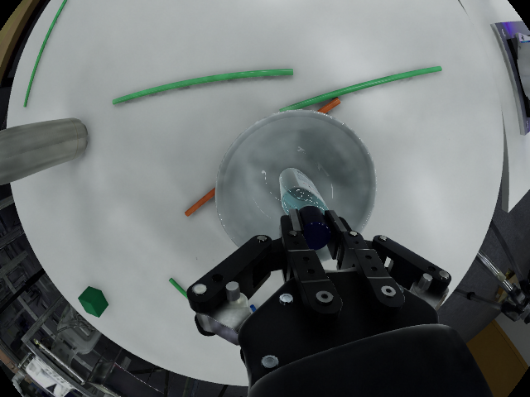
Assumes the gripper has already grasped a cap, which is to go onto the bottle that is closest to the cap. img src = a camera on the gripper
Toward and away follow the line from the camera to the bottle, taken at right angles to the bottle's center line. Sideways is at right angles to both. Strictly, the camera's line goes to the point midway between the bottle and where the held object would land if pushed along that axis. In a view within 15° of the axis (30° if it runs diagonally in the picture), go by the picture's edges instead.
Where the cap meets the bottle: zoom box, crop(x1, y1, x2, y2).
crop(260, 180, 360, 280)
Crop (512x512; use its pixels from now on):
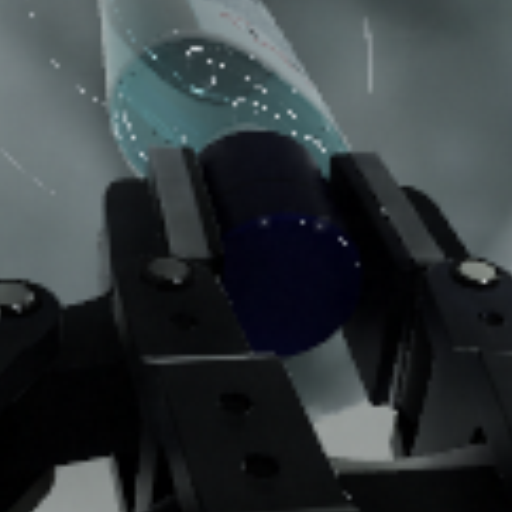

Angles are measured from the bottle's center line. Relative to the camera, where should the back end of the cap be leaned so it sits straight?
Toward the camera
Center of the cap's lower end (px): [249, 196]
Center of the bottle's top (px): [243, 166]
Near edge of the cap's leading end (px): [226, 133]
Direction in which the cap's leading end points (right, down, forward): [0.02, -0.42, 0.91]
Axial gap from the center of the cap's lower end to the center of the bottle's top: 1.1 cm
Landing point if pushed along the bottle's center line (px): [239, 168]
